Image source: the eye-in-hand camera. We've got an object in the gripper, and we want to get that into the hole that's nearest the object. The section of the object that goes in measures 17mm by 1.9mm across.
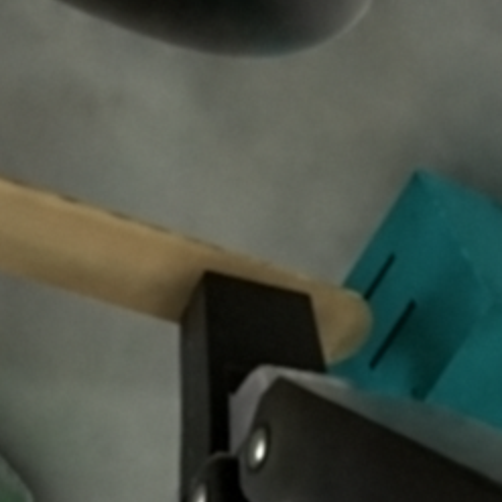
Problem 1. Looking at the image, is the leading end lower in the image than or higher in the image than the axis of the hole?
Lower

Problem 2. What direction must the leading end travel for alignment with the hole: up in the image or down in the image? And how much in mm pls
Up, 2.1 mm

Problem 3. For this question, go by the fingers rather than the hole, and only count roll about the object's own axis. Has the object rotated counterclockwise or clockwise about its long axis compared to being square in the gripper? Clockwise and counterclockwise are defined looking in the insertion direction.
Counterclockwise

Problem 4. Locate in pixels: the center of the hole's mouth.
[392, 335]

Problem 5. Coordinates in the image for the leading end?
[365, 338]

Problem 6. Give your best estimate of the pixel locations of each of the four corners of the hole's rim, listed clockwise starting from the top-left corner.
[412, 297], [416, 305], [372, 372], [368, 363]

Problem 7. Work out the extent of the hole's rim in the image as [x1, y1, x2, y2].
[368, 297, 416, 372]

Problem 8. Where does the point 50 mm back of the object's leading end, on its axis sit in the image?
[136, 267]

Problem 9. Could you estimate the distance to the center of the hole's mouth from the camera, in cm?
18.5 cm

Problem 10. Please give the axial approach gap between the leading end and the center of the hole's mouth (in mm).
6.0 mm

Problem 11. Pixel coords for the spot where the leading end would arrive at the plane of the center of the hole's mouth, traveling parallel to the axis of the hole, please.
[388, 345]

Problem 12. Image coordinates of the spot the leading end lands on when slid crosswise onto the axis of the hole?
[368, 327]

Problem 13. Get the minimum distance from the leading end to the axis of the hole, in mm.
2.1 mm
